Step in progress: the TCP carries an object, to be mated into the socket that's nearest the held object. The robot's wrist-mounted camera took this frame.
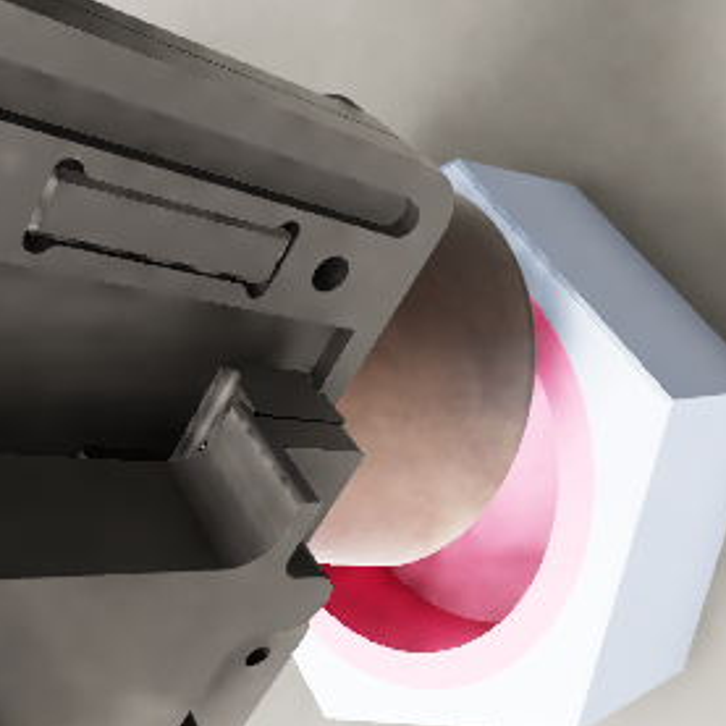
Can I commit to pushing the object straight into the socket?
No. Swing the object's tail end 9° toward the bottom of the picture and 4° nearer to the camera, pivoting on its leading end. Shift the object 19 mm toward the bottom of the picture and 9 mm further from the camera. Then push it straight in.
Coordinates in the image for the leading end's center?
[381, 368]
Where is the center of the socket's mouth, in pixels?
[386, 454]
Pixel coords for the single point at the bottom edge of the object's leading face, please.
[379, 565]
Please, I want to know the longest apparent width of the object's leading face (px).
385
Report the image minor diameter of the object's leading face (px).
270
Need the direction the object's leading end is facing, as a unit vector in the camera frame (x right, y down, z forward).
[0.76, 0.16, 0.63]
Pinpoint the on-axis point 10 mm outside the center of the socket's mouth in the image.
[356, 458]
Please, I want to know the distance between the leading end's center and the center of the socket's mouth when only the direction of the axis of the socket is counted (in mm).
9
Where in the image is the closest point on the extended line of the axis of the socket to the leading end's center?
[359, 458]
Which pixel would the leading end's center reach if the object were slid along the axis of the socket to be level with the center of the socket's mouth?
[408, 367]
